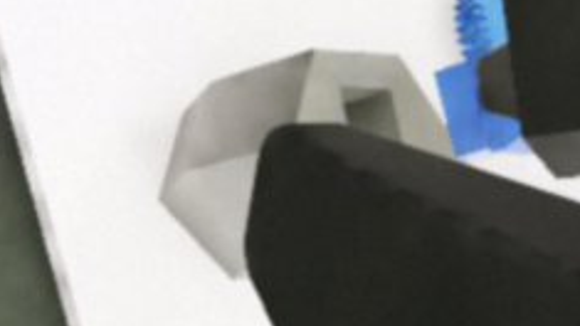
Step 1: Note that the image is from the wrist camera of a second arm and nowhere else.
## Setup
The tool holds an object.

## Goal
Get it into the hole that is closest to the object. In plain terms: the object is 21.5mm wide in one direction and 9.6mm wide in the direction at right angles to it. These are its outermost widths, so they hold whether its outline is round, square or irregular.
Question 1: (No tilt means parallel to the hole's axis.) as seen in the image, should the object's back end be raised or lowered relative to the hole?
it should be lowered.
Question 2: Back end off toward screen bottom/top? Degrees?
Toward screen top, 3.3°
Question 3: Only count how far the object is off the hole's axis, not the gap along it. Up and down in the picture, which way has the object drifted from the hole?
Up
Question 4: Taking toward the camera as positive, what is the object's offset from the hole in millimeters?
-1.3 mm
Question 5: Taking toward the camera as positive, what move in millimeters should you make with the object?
1.3 mm
